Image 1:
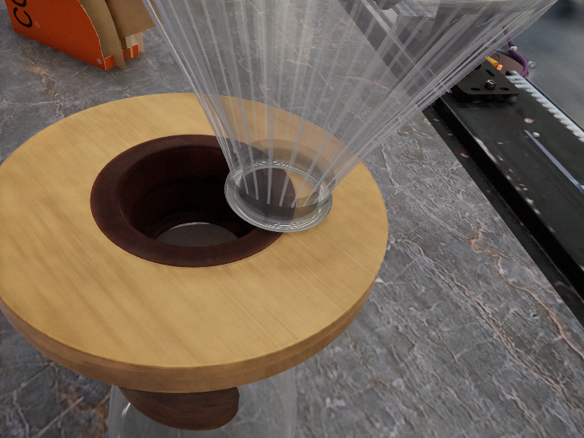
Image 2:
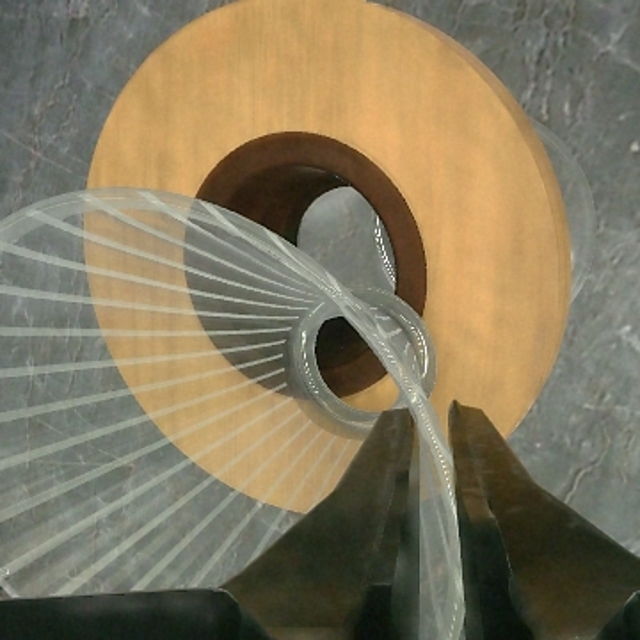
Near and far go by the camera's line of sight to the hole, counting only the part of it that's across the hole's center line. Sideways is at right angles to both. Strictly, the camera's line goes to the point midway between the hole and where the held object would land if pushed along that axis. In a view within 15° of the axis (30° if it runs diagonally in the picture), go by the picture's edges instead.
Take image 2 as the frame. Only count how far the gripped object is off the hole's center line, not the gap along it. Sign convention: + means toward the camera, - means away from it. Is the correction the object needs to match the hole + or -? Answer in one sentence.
The correction is -.
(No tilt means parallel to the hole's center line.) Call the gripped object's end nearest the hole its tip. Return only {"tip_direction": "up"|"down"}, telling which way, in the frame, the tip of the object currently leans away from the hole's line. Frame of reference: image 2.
{"tip_direction": "up"}
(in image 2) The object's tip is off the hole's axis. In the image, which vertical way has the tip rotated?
Up
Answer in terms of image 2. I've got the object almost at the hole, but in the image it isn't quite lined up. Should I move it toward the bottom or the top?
top
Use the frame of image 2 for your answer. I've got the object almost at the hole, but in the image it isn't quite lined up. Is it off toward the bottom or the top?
bottom
